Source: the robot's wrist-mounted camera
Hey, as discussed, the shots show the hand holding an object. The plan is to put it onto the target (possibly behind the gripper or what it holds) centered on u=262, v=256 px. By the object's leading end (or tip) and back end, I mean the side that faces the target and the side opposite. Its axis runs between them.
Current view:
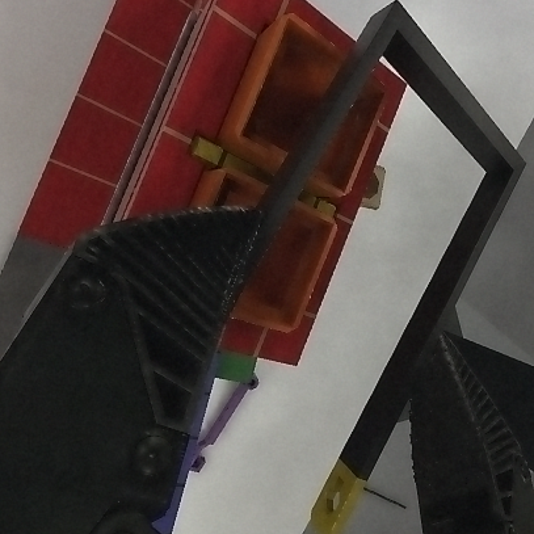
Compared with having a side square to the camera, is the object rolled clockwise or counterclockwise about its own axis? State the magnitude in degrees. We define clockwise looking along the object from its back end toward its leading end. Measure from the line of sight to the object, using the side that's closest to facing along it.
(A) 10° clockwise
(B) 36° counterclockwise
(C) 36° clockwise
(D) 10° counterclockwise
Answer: A
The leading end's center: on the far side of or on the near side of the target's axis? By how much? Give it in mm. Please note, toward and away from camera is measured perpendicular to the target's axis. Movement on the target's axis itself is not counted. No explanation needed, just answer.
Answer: Far side, 27.2 mm
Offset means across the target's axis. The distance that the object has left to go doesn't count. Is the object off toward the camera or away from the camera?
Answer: away from the camera
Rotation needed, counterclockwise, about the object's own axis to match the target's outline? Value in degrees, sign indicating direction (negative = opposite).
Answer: +9
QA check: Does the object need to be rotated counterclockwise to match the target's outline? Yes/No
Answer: Yes
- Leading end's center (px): x=341, y=286
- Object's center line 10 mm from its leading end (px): x=356, y=292
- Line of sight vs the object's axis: 31°
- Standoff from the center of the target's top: 5.8 mm
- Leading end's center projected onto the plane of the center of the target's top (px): x=333, y=283
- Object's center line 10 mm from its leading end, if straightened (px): x=356, y=292
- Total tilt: 1°
